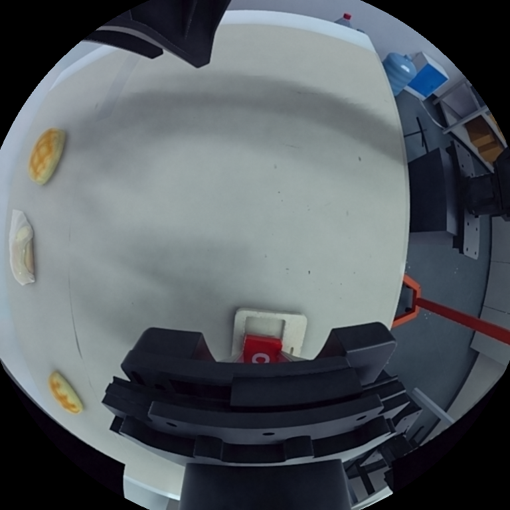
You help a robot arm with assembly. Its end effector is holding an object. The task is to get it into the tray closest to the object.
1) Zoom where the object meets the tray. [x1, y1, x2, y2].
[180, 260, 330, 410]
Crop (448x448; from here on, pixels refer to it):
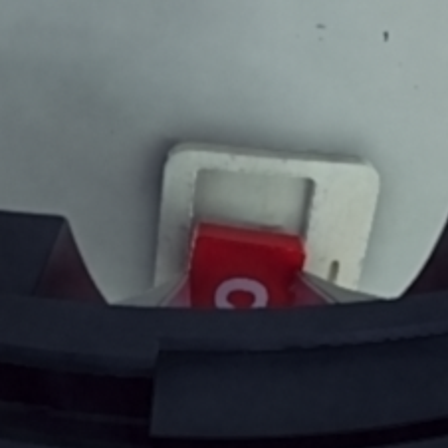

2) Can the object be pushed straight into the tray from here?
Not yet. Twist the object 3 degrees counterclockwise, as seen from its back end. Move the object 1.5 mm away from the camera. Then guide it straight in.

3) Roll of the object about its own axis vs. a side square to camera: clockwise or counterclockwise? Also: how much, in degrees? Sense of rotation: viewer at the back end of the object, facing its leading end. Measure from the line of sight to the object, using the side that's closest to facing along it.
clockwise, 12 degrees

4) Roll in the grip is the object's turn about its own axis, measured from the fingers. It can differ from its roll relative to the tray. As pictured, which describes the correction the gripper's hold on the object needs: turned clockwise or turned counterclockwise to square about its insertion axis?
It needs to be turned counterclockwise.

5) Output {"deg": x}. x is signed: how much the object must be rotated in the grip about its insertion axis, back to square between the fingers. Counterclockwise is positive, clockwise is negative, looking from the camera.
{"deg": 11}

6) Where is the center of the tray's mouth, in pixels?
[242, 276]

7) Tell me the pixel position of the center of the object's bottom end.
[241, 273]

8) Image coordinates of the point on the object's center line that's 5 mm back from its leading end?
[241, 282]

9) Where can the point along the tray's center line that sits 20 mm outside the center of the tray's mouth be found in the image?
[243, 315]

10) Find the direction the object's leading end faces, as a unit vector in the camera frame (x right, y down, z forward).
[0.01, -0.05, 1.00]

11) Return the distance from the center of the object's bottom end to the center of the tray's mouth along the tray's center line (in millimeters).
0.6 mm

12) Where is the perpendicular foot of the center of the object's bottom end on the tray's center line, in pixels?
[242, 278]

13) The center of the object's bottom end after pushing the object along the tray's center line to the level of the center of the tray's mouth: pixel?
[241, 272]
